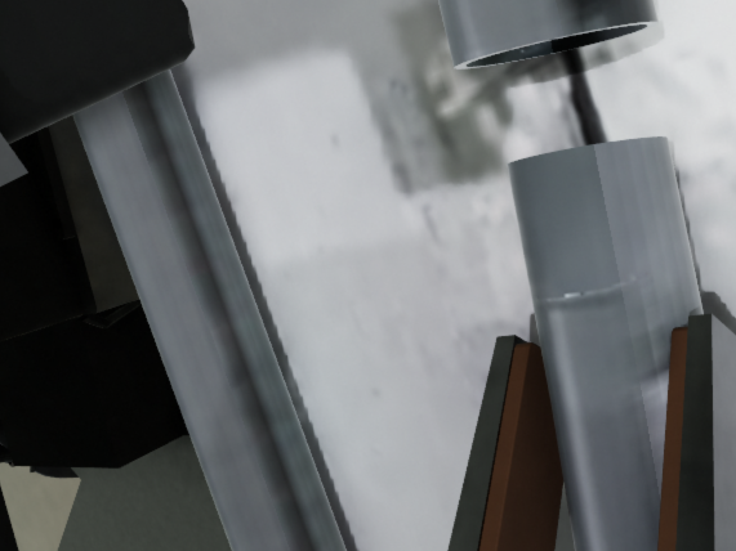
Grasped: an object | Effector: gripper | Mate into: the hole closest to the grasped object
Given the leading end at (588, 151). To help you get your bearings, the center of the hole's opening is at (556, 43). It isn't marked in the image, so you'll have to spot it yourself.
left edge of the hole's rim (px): (464, 64)
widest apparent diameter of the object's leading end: 162 px
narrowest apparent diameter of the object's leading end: 12 px
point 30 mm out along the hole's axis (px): (600, 226)
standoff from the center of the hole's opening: 18.1 mm
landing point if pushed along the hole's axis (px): (562, 44)
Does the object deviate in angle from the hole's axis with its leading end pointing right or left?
right
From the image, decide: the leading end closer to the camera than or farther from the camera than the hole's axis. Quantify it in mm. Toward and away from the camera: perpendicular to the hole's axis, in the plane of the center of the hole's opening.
Unclear from this view: somewhere between 4.0 mm closer and 8.0 mm farther. I'd look again from closer, or from another side.
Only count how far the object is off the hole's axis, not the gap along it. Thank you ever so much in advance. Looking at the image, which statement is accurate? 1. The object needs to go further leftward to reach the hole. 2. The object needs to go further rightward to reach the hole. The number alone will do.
1
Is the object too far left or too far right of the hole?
right
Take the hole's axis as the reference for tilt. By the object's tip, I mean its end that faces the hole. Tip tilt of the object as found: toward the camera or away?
As found, the tip is tilted 8° away from the camera.
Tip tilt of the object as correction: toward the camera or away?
As correction, the tip should be tilted 8° toward the camera.
